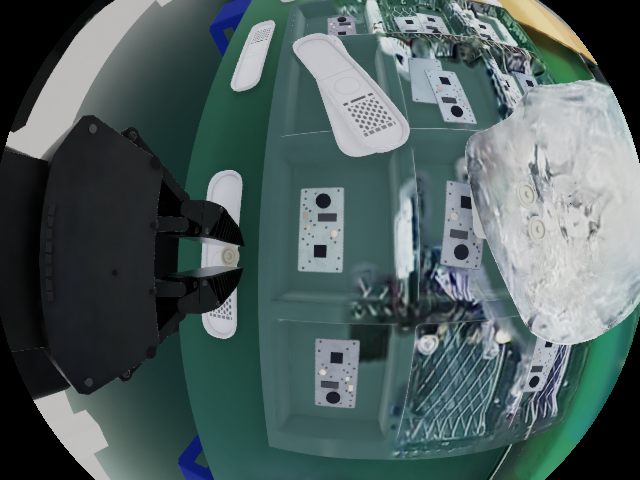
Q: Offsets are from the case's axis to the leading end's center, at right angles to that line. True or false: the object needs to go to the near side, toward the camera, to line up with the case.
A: False

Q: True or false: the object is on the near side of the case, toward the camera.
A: True

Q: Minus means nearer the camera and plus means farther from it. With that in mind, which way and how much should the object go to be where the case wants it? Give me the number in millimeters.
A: +14 mm

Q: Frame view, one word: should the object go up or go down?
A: up

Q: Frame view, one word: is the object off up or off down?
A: down

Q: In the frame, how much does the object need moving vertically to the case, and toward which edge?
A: 2 mm, toward the top edge
